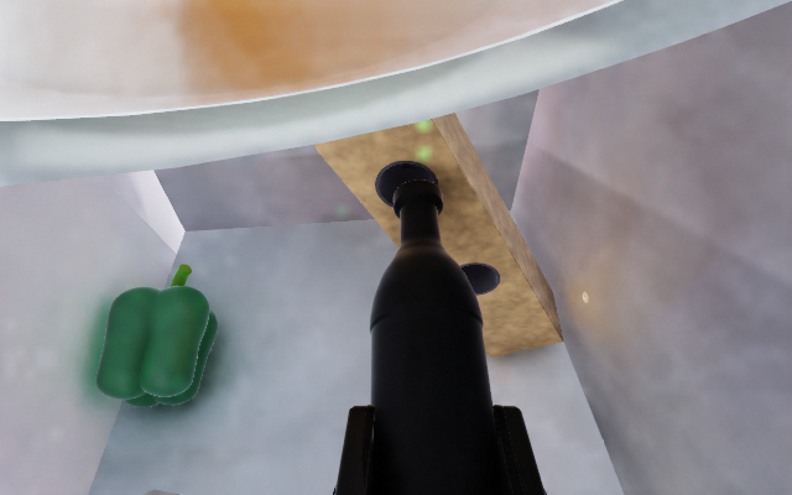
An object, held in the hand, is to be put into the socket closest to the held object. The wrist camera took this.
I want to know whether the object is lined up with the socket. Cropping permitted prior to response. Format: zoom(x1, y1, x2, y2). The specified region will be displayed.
zoom(270, 90, 560, 380)
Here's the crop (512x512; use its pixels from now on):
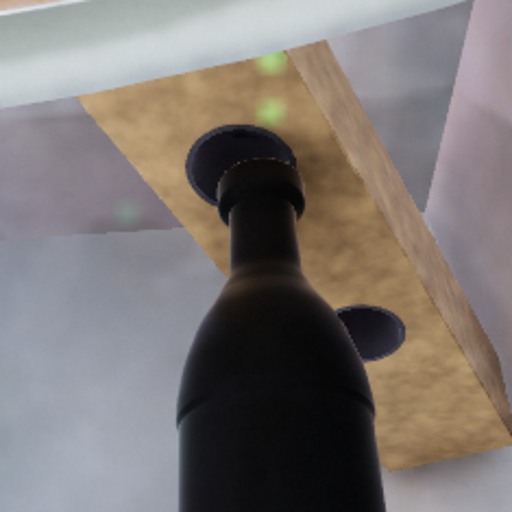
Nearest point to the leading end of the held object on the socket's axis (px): (239, 187)
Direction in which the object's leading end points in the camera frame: [-0.02, -0.83, 0.56]
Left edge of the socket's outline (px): (191, 167)
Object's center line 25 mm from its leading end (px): (266, 291)
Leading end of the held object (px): (260, 184)
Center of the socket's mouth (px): (241, 170)

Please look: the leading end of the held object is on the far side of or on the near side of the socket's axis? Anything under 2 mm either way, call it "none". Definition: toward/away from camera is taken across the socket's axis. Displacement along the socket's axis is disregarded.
none

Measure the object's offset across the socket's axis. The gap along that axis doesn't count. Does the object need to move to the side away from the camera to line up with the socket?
Yes
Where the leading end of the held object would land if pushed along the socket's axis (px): (261, 167)
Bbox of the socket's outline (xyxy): [192, 129, 290, 208]

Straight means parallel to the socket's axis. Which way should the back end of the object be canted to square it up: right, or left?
It should be canted left.

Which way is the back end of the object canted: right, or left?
It's canted right.

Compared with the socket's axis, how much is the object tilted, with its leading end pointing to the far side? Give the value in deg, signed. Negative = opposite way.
-9

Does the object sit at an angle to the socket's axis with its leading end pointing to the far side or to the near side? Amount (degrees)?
Near side, 9°
